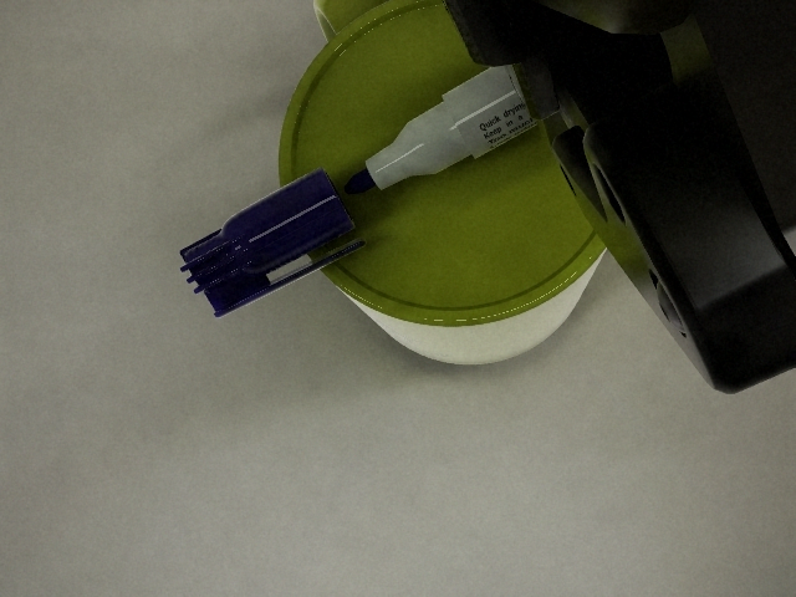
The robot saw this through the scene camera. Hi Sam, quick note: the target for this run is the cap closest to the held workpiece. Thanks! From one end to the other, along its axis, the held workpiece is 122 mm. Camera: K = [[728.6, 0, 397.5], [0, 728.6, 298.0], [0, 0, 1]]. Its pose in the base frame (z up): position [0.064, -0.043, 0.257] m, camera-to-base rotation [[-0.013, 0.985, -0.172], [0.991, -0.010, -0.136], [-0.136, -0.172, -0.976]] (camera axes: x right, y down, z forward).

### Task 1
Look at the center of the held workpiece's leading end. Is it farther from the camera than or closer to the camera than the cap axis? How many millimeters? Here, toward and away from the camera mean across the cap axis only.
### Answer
Can't tell exactly from this view: probably between 9.0 mm closer and 21.0 mm farther. I'd look again from closer, or from another side.
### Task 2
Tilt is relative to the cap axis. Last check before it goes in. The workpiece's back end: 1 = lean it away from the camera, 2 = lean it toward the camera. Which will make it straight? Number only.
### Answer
1
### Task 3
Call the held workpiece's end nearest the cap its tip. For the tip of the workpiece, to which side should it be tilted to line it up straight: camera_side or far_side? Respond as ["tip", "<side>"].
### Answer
["tip", "camera_side"]
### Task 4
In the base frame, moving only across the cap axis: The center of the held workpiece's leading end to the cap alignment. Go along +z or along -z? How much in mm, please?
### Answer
1.5 mm -z
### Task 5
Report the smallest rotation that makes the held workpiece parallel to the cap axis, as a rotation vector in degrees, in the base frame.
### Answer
[-9, -5, 3]
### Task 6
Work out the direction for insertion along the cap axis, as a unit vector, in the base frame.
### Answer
[0.47, -0.88, 0.01]
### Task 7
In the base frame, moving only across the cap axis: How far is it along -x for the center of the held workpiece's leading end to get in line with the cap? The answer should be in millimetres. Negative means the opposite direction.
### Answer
0.2
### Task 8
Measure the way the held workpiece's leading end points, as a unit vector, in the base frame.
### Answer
[0.42, -0.89, -0.17]
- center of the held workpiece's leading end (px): (344, 191)
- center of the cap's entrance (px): (339, 196)
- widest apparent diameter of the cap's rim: 60 px
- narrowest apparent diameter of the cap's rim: 2 px
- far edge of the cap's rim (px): (340, 196)
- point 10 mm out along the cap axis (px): (378, 175)
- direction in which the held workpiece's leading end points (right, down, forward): [-0.87, 0.45, 0.22]
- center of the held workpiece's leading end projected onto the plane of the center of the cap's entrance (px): (338, 195)
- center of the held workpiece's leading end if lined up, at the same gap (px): (345, 193)
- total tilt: 11°
